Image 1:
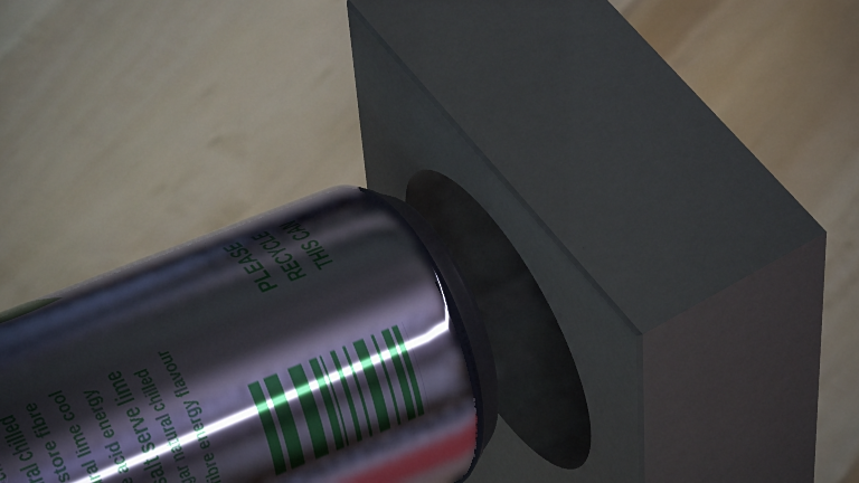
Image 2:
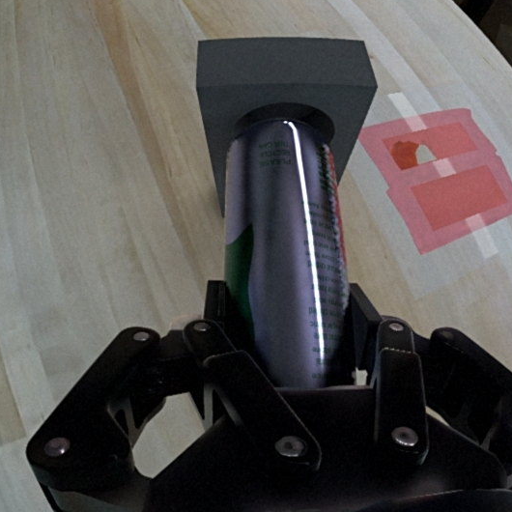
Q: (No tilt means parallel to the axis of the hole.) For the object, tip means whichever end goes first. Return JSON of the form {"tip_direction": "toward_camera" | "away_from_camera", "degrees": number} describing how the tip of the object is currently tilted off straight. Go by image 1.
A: {"tip_direction": "away_from_camera", "degrees": 6}
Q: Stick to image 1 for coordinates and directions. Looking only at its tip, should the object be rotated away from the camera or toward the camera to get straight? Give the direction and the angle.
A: Toward the camera, 6°
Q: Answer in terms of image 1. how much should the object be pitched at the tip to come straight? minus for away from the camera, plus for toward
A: +6°
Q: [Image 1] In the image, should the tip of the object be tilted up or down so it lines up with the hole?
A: up
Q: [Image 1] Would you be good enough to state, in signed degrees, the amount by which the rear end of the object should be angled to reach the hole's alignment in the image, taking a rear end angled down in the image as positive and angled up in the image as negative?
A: +6°
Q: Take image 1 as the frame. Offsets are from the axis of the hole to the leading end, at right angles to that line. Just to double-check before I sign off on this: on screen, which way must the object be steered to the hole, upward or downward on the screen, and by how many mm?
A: Downward, 5 mm
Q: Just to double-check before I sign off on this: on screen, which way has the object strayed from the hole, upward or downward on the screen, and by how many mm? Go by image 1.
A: Upward, 5 mm
